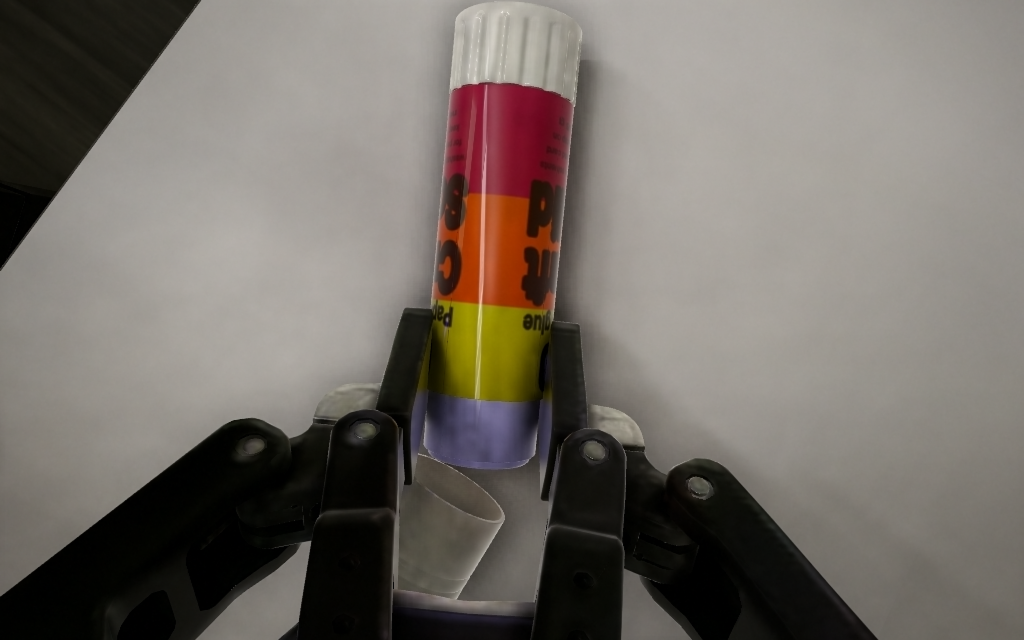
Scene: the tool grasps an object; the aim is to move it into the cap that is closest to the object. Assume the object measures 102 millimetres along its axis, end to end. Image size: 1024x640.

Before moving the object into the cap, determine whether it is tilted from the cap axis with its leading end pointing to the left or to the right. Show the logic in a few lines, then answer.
Leading end at [478, 456]
50 mm back along its center line: [498, 248]
If it were straight, that would be at [588, 279]
The difference has a component of 92.1 px to the left
At about 4.2 px/mm, that's 92.1 / 4.2 = 21.9 mm
Its tail end leans asin(21.9 / 50) = 26° that way, so its leading end points to the right
=> Right
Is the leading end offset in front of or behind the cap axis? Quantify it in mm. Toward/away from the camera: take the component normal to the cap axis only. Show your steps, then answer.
Leading end at [478, 456], cap at [453, 486]
Gap along the axis ≈ 8.9 mm
Pushed straight in, it lands at [459, 487]
Its miss has a component of 2.0 px away from the viewer
Scale that way ≈ 1.14 px/mm
Offset = 2.0 / 1.14 = 1.8 mm
=> Behind, 1.8 mm
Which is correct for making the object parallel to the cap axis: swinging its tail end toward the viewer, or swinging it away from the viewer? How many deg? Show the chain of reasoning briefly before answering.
If it were straight, the object would be seen about 78° from end-on
It's seen about 76° from end-on
Its tail end leans 78 - 76 = 2° toward the viewer, so its leading end points away from the viewer
=> Away, 2 degrees
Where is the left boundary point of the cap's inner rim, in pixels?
[405, 455]
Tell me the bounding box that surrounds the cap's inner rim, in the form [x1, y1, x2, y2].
[404, 454, 501, 520]
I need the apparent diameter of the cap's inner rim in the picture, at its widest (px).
114 px
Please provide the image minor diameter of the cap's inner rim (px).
31 px
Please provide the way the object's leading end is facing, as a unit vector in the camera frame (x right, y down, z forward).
[-0.09, 0.99, 0.04]
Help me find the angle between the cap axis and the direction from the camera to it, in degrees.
75 degrees
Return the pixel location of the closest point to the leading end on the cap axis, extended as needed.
[472, 454]
